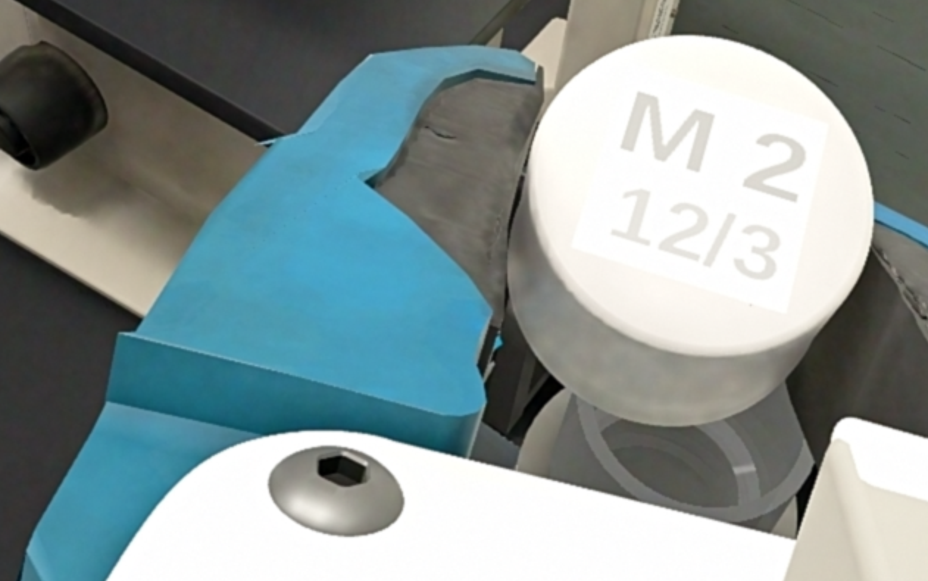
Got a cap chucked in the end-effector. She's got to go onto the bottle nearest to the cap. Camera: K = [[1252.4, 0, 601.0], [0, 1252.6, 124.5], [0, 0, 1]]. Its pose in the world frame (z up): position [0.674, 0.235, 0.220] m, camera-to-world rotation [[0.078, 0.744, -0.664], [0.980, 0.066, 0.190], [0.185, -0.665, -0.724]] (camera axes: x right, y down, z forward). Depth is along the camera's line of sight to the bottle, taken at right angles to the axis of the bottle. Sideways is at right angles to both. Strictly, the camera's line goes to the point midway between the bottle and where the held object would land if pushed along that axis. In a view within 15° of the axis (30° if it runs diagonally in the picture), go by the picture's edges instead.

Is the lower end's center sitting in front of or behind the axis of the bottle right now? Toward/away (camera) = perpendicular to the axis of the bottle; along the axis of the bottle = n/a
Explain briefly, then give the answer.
Lower end at (665, 267), bottle at (699, 404)
Gap along the axis ≈ 20.9 mm
Pushed straight on, it lands at (633, 353)
Its miss has a component of 19.0 px away from the viewer
Scale that way ≈ 5.96 px/mm
Offset = 19.0 / 5.96 = 3.2 mm
Answer: Behind
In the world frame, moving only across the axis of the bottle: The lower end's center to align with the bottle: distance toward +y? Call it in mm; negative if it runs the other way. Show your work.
Move to the right ≈ 11.4 mm, along [0.45, 0.90, 0.00]
Move away from the viewer ≈ -3.2 mm, along [-0.90, 0.45, 0.00]
y: 11.4 × 0.9 + -3.2 × 0.45 = 8.8 mm
Answer: 8.8
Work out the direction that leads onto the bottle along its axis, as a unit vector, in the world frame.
[0.00, 0.00, -1.00]
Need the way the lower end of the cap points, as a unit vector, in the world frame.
[-0.26, 0.08, -0.96]
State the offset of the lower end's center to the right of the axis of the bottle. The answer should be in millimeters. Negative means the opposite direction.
-11.4
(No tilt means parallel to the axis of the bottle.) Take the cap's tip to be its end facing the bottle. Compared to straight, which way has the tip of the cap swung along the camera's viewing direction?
Away from the camera
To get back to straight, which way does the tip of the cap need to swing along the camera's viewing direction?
Toward the camera
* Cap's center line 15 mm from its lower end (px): (685, 224)
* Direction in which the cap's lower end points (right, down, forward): [-0.12, 0.45, 0.89]
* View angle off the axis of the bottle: 33°
